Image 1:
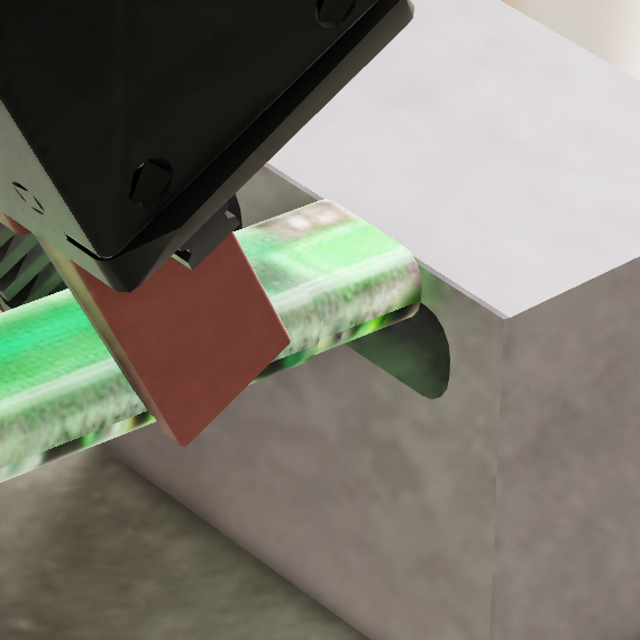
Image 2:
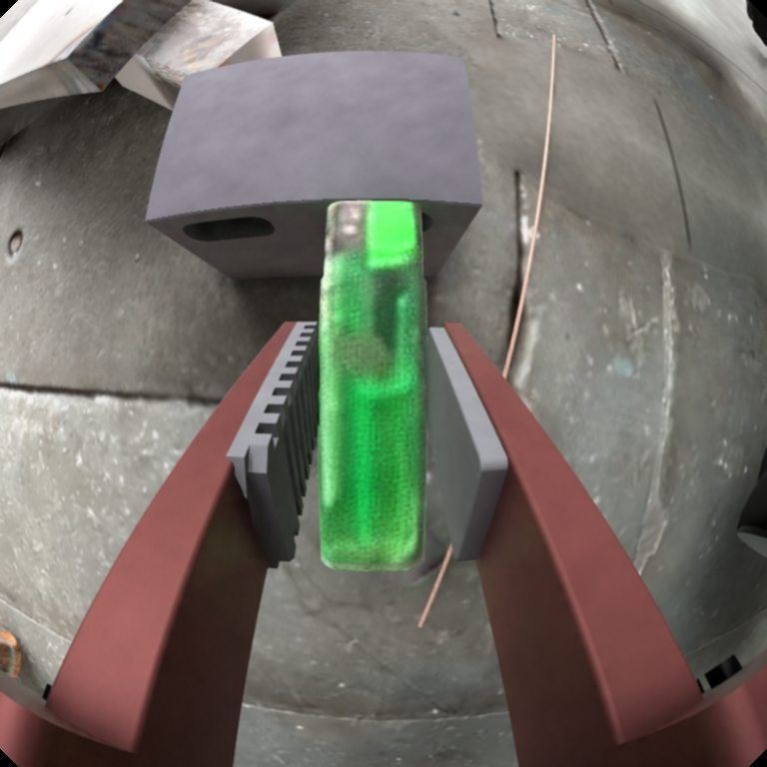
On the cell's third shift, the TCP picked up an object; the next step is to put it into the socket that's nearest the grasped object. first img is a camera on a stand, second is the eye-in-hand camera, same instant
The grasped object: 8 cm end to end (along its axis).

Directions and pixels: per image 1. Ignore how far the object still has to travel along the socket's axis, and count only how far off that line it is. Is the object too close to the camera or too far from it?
Too close
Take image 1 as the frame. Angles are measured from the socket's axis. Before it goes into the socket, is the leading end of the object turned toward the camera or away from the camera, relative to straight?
away
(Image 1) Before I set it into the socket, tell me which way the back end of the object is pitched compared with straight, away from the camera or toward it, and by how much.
Toward the camera by 2.4°
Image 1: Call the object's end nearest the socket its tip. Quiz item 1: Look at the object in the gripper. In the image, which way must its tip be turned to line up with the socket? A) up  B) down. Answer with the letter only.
A
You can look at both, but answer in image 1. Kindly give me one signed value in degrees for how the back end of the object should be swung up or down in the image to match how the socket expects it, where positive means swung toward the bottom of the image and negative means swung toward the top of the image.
+2.8°
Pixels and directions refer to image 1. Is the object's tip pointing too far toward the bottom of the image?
Yes
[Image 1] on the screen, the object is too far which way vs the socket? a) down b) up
b
